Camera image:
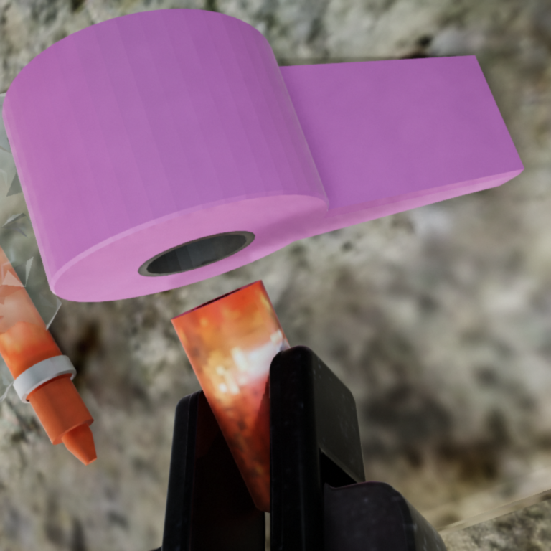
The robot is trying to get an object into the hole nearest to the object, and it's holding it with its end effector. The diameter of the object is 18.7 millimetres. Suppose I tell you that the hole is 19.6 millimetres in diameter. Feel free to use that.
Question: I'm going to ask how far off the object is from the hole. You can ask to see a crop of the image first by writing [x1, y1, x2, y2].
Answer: [40, 140, 350, 450]
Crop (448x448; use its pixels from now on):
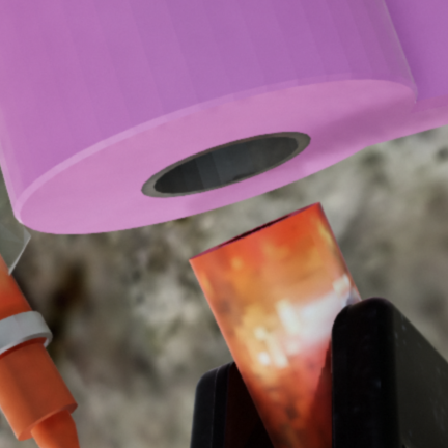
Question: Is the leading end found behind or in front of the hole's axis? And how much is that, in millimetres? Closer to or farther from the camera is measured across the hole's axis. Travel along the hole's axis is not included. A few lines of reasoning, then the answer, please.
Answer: Leading end at (254, 230), hole at (227, 166)
Gap along the axis ≈ 8.9 mm
Pushed straight in, it lands at (234, 167)
Its miss has a component of 3.1 px away from the viewer
Scale that way ≈ 1.73 px/mm
Offset = 3.1 / 1.73 = 1.8 mm
Answer: behind, 1.8 mm
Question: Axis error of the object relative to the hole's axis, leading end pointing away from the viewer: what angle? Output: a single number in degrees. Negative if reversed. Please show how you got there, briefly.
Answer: If it were straight, the object would be seen about 82° from end-on
It's seen about 92° from end-on
Its tail end leans 92 - 82 = 10° away from the viewer, so its leading end points toward the viewer
Answer: -10
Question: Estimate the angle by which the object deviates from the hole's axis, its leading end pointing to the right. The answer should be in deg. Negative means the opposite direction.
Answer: -6
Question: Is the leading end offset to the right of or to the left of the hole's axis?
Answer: right
